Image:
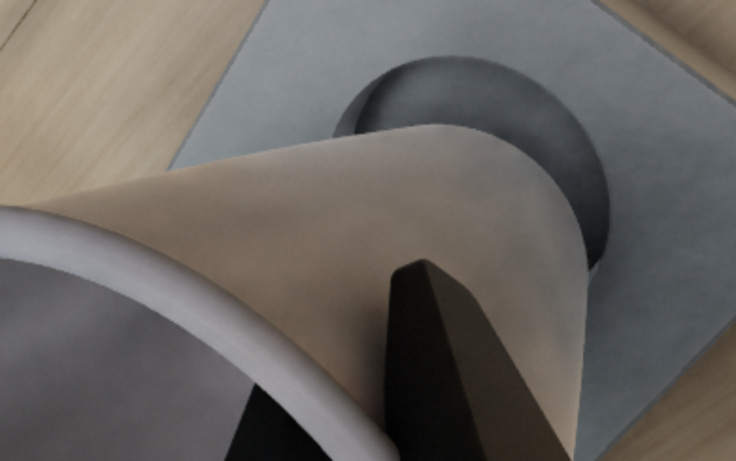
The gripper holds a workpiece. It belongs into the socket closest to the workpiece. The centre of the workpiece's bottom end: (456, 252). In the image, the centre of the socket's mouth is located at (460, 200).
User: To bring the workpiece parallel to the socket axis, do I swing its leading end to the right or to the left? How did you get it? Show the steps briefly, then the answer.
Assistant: Leading end at (456, 252)
50 mm back along its center line: (350, 365)
If it were straight, that would be at (365, 367)
The difference has a component of 16.3 px to the left
At about 5.7 px/mm, that's 16.3 / 5.7 = 2.9 mm
Its rear end leans asin(2.9 / 50) = 3° that way, so its leading end points to the right
Answer: left
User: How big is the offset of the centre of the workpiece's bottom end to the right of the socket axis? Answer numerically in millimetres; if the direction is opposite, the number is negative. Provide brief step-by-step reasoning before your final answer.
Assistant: Leading end at (456, 252), socket at (460, 200)
Gap along the axis ≈ 6.8 mm
Pushed straight in, it lands at (465, 240)
Its miss has a component of 6.4 px to the right
Scale that way ≈ 4.56 px/mm
Offset = 6.4 / 4.56 = 1.4 mm
Answer: 1.4
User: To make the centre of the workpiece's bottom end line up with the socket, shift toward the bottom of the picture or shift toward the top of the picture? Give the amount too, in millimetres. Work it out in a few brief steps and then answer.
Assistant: Leading end at (456, 252), socket at (460, 200)
Gap along the axis ≈ 6.8 mm
Pushed straight in, it lands at (465, 240)
Its miss has a component of 38.5 px toward the bottom of the picture
Scale that way ≈ 4.4 px/mm
Offset = 38.5 / 4.4 = 8.8 mm
Answer: up, 8.8 mm
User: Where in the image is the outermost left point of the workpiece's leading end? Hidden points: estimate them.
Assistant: (336, 230)
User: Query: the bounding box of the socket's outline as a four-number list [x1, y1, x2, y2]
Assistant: [324, 56, 609, 337]
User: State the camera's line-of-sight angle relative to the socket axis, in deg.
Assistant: 26 deg
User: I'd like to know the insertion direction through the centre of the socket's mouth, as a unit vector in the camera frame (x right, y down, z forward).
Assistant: [0.37, -0.25, 0.90]
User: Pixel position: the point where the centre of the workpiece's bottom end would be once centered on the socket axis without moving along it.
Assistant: (450, 211)
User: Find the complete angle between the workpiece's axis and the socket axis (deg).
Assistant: 3 deg
